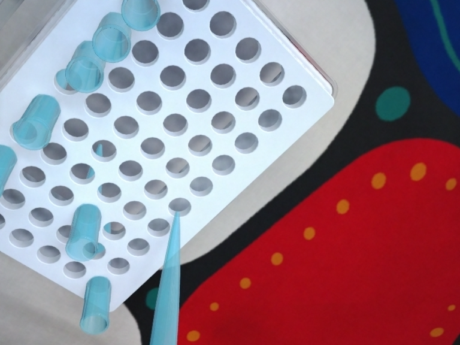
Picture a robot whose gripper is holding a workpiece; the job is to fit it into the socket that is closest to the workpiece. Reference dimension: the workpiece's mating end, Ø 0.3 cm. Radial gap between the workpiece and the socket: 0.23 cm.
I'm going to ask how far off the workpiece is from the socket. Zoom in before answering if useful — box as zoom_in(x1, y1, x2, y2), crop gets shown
zoom_in(110, 170, 230, 290)
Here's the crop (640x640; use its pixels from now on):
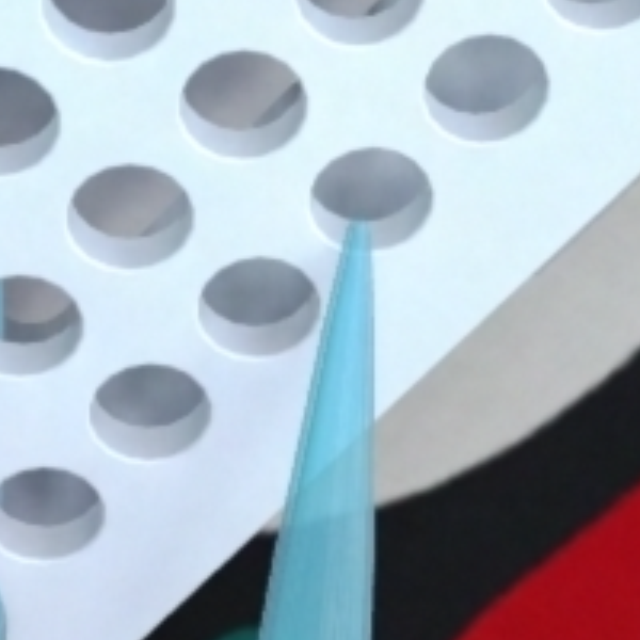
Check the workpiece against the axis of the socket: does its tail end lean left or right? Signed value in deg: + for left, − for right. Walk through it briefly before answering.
Leading end at [359, 227]
20 mm back along its center line: [332, 475]
If it were straight, that would be at [379, 417]
The difference has a component of 53.9 px left
At about 17.71 px/mm, that's 53.9 / 17.71 = 3.0 mm
Its tail end leans asin(3.0 / 20) = 9° that way, so its leading end points right
Answer: 9
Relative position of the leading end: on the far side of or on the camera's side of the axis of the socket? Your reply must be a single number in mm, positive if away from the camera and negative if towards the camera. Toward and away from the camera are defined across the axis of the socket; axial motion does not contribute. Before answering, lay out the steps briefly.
Leading end at [359, 227], socket at [370, 201]
Gap along the axis ≈ 0.3 mm
Pushed straight in, it lands at [359, 225]
Its miss has a component of 21.6 px away from the camera
Scale that way ≈ 13.45 px/mm
Offset = 21.6 / 13.45 = 1.6 mm
Answer: 1.6
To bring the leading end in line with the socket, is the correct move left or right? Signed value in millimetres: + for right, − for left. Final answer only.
0.9
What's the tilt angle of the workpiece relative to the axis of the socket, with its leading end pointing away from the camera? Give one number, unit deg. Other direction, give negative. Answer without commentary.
-12
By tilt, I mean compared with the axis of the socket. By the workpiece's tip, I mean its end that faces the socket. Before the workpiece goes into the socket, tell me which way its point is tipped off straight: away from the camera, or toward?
Toward
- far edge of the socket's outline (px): [375, 252]
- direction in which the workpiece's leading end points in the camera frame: [0.00, -0.65, 0.76]
